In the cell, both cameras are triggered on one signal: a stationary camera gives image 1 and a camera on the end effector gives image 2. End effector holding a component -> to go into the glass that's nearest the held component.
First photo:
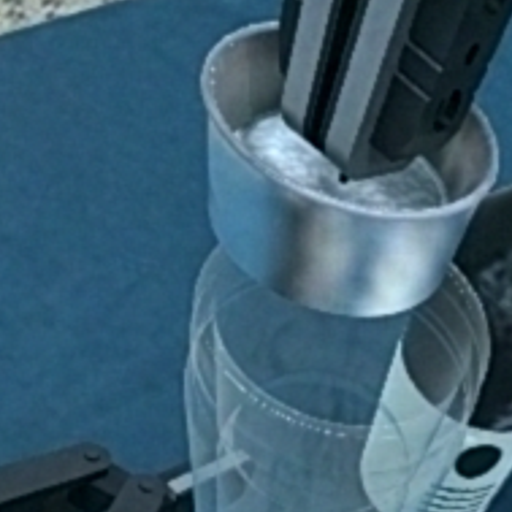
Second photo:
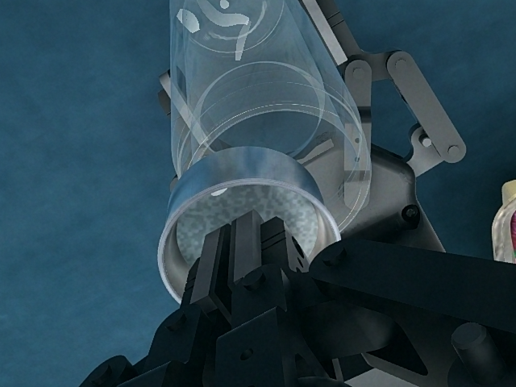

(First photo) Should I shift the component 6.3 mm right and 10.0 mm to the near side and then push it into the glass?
Not yet. Swing the component's back end 3° left and 3° to the near side, pivoting on its leading end. Then make that move, and slide it straight in.
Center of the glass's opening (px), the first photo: (349, 313)
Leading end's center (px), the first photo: (333, 226)
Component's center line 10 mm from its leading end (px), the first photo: (343, 177)
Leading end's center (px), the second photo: (245, 215)
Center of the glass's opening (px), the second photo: (278, 187)
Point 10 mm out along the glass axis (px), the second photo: (283, 205)
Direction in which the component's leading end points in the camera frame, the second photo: [-0.08, -0.52, 0.85]
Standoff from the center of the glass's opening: 11.3 mm
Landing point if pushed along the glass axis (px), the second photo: (242, 193)
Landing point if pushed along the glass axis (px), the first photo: (325, 271)
